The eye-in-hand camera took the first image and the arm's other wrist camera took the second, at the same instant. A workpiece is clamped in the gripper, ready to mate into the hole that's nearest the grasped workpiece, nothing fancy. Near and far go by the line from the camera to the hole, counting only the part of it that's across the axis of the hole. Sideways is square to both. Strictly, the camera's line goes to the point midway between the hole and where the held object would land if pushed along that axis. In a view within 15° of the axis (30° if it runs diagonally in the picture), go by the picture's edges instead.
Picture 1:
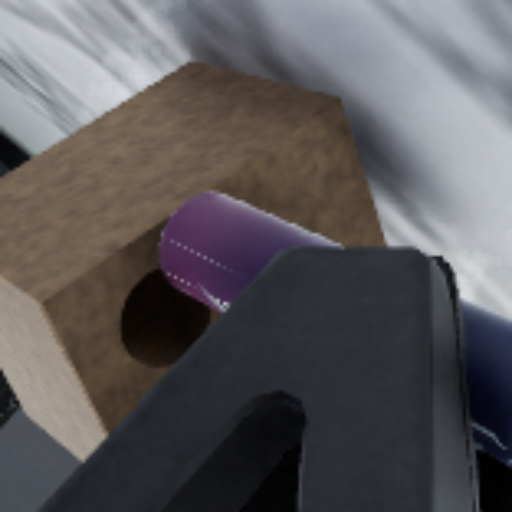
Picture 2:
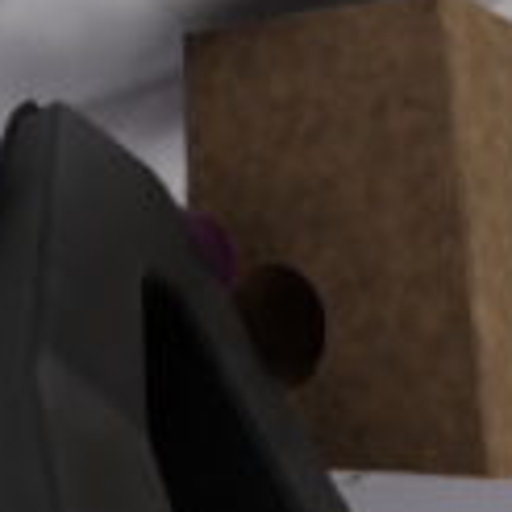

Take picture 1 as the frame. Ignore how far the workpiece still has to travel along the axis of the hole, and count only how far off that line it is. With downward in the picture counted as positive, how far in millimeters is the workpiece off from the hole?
-8.2 mm

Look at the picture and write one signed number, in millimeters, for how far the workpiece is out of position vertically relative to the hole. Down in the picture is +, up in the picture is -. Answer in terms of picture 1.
-8.2 mm

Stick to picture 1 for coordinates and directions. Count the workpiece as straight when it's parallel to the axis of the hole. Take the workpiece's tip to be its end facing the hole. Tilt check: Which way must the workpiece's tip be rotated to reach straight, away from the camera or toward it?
The tip must be rotated 6.4° away from the camera.

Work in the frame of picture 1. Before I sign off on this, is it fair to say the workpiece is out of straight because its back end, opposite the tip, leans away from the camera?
Yes

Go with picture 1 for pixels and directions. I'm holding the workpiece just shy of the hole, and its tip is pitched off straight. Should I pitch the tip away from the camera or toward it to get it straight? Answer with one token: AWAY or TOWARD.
AWAY
